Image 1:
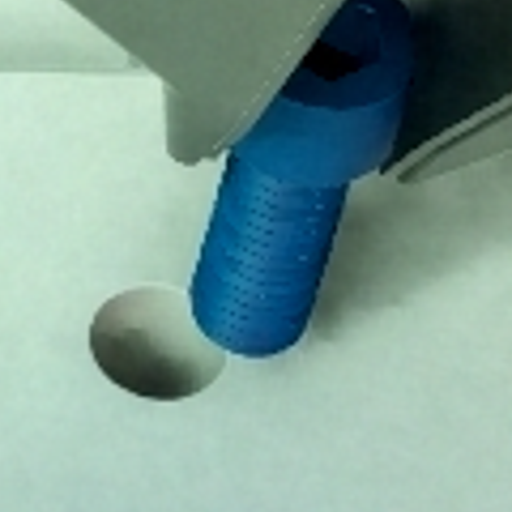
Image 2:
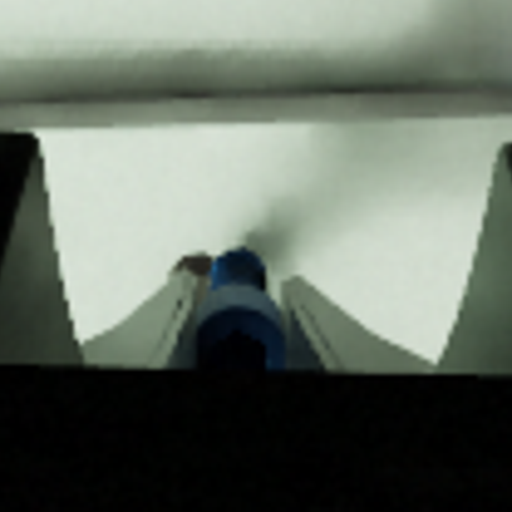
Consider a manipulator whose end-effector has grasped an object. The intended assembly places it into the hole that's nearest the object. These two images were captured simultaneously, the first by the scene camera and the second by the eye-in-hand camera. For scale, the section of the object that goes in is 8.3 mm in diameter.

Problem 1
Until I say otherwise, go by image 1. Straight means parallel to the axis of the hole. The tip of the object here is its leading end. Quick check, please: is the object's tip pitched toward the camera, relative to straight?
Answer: Yes

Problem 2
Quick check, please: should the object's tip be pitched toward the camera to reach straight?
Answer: No

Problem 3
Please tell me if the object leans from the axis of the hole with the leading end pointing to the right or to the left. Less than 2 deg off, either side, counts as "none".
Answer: none

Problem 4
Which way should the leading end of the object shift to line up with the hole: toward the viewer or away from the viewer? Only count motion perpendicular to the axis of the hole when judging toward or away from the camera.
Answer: Toward

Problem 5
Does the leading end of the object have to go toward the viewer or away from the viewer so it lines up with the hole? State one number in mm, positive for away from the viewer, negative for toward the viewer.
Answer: -3.3

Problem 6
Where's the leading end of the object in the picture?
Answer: (248, 308)

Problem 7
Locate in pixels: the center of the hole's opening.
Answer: (158, 341)

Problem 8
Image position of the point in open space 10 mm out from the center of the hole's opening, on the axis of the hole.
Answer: (179, 253)

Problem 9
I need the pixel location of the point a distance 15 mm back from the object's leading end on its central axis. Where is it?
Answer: (286, 164)

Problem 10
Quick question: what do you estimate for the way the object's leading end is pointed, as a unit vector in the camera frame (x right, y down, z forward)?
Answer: [-0.11, 0.66, 0.74]

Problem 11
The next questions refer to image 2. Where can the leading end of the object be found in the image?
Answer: (238, 276)

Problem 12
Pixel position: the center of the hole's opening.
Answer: (199, 285)

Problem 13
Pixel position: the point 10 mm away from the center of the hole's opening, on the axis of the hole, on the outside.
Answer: (194, 317)

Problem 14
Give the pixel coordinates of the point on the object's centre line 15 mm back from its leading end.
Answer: (237, 317)

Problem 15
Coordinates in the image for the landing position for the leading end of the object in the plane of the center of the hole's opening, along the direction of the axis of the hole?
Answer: (238, 272)

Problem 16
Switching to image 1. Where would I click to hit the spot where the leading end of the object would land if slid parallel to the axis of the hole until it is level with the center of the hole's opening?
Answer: (245, 320)

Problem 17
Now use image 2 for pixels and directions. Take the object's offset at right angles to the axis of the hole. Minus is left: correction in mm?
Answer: -5.5 mm

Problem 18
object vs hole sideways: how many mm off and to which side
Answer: 5.5 mm, right
